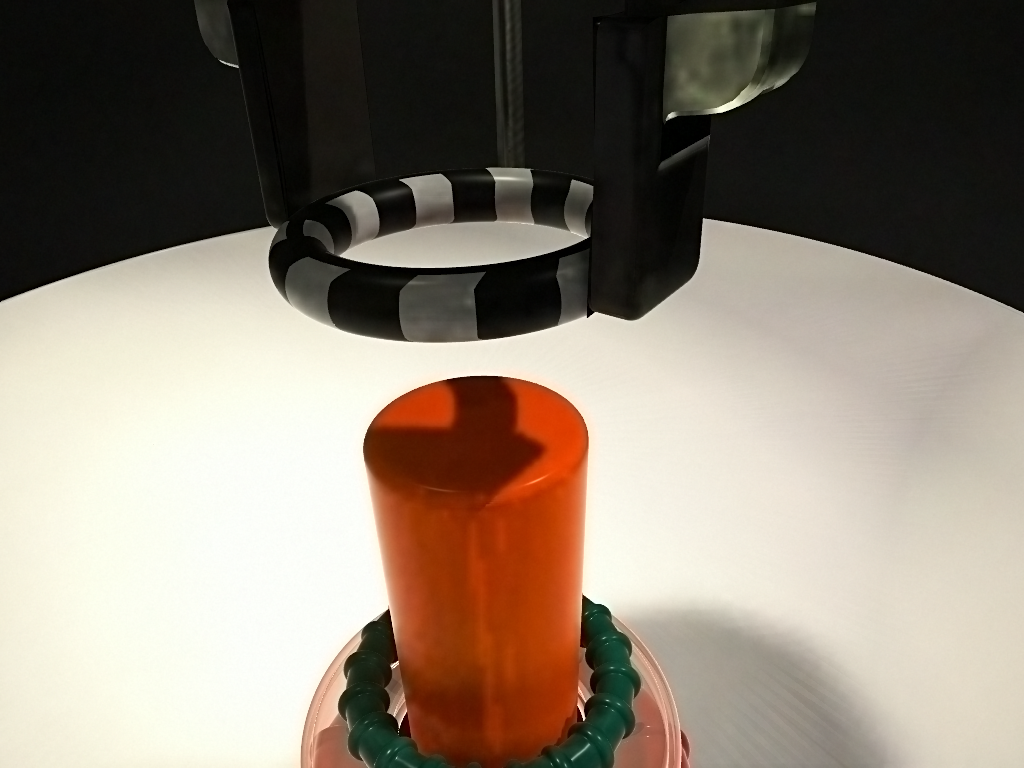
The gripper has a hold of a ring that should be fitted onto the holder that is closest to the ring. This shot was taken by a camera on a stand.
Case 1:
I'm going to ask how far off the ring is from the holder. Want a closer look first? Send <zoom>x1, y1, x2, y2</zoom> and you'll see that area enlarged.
<zoom>110, 30, 710, 630</zoom>
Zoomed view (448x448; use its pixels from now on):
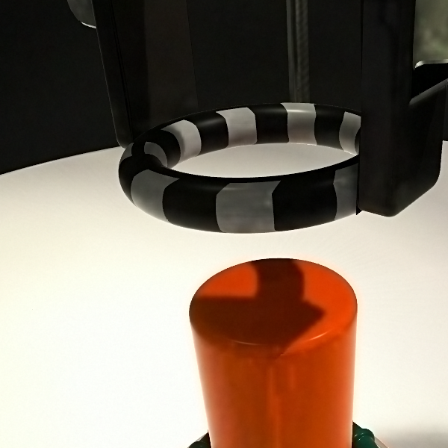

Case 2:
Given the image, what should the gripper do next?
Move the ring 2.2 mm to the near side. Then guide it straight on.
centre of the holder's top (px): (272, 293)
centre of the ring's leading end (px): (264, 180)
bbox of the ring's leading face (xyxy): [131, 138, 396, 240]
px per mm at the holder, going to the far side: 2.3
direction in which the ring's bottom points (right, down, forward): [0.04, 0.87, 0.49]
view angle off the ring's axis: 68 deg
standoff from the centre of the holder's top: 28.2 mm
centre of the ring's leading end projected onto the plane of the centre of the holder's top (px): (271, 288)
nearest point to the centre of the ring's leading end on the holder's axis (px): (265, 183)
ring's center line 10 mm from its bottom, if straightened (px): (261, 135)
